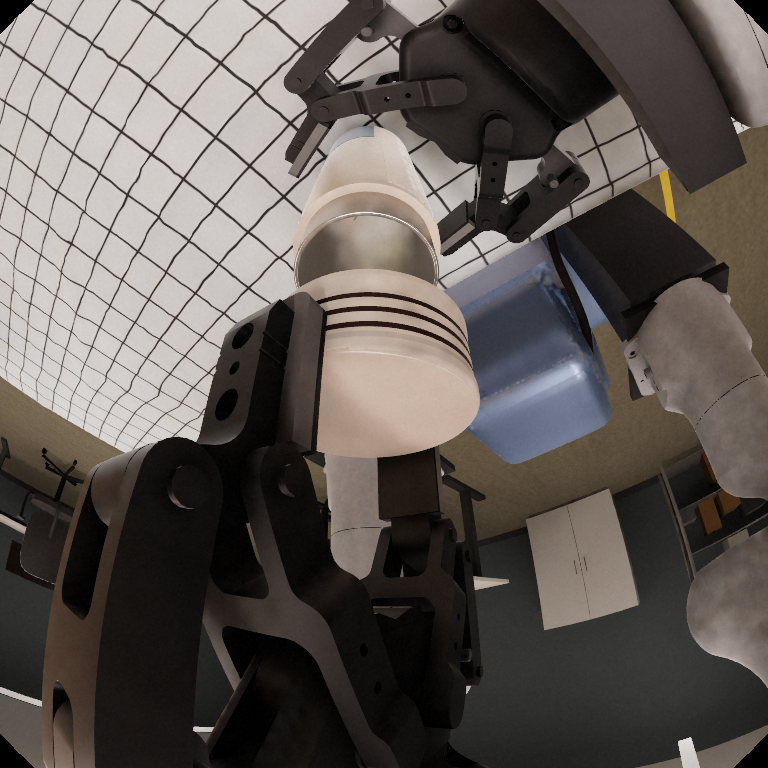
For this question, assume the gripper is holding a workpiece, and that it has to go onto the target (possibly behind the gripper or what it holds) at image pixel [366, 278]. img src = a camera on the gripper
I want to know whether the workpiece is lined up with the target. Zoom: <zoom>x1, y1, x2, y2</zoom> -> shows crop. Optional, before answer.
<zoom>150, 150, 480, 480</zoom>
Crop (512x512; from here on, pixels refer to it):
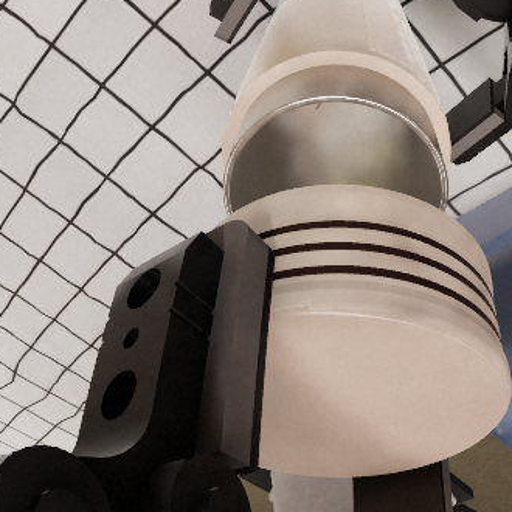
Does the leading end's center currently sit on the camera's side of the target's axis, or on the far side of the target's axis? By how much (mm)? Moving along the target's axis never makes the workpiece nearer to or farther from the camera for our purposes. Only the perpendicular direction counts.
6 mm to the far side
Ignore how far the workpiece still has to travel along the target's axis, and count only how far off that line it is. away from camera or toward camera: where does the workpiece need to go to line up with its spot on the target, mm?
toward camera, 6 mm
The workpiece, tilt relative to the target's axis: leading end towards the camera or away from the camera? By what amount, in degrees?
7° towards
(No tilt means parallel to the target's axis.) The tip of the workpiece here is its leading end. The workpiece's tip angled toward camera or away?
toward
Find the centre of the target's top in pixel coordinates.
(335, 199)
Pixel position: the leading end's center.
(339, 302)
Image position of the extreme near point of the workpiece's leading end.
(340, 183)
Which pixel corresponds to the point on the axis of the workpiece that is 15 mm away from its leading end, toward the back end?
(339, 363)
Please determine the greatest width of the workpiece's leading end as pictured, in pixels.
302
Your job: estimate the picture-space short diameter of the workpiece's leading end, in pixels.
195
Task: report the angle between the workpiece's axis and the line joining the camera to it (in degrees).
51
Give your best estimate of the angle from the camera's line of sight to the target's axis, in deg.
33
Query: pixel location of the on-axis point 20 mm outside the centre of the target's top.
(334, 250)
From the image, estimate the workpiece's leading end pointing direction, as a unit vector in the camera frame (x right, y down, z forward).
[-0.02, -0.84, 0.54]
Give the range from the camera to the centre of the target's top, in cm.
13.6 cm
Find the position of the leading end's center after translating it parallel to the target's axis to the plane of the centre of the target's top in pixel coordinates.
(339, 217)
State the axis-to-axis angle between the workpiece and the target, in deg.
7
